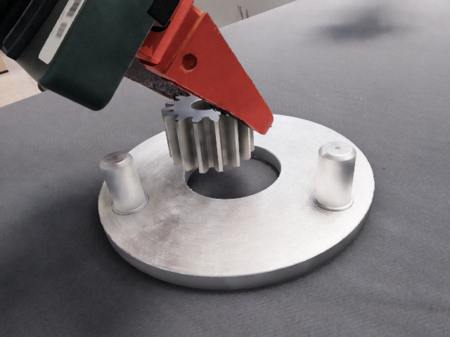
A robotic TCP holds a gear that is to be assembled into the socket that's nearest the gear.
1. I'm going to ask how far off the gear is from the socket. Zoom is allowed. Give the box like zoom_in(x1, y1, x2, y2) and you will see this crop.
zoom_in(110, 40, 330, 260)
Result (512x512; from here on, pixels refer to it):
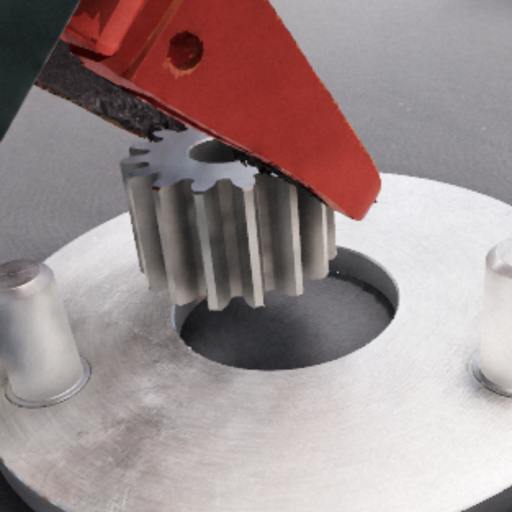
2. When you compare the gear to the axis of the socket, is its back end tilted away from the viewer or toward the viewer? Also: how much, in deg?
Away, 1°
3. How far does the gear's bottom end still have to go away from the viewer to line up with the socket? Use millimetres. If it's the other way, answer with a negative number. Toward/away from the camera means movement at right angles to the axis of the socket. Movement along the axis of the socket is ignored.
-0.8
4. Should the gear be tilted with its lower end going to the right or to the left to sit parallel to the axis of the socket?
Right
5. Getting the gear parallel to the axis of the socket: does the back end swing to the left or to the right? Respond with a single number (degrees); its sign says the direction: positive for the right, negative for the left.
-2
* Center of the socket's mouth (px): (284, 298)
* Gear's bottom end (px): (238, 259)
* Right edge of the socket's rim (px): (396, 284)
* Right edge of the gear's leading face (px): (335, 248)
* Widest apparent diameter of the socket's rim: 225 px
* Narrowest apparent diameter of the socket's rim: 124 px
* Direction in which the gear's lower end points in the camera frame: [0.08, 0.85, 0.52]
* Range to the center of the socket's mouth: 17.3 cm
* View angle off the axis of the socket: 57°
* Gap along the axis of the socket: 11.4 mm
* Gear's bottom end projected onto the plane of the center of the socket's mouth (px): (244, 302)
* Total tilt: 2°
